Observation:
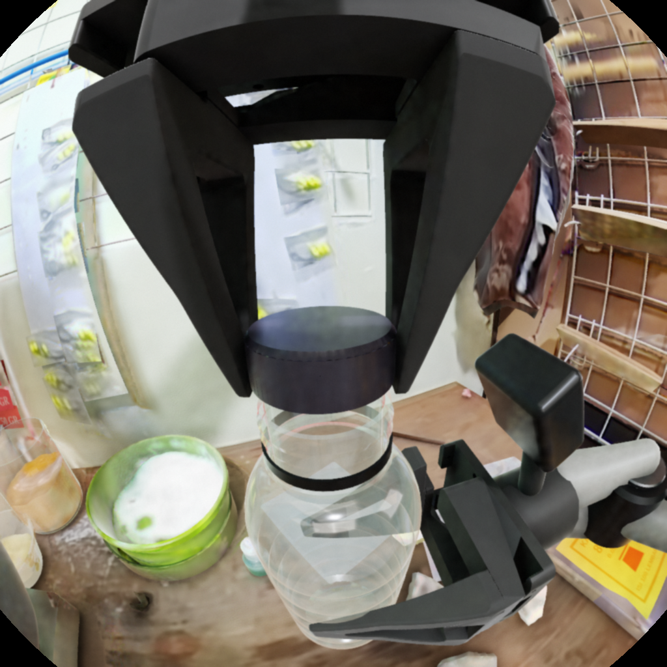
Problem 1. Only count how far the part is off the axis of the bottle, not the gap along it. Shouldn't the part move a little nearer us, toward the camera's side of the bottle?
Yes

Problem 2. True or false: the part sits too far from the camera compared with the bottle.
True

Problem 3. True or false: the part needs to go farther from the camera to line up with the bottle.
False
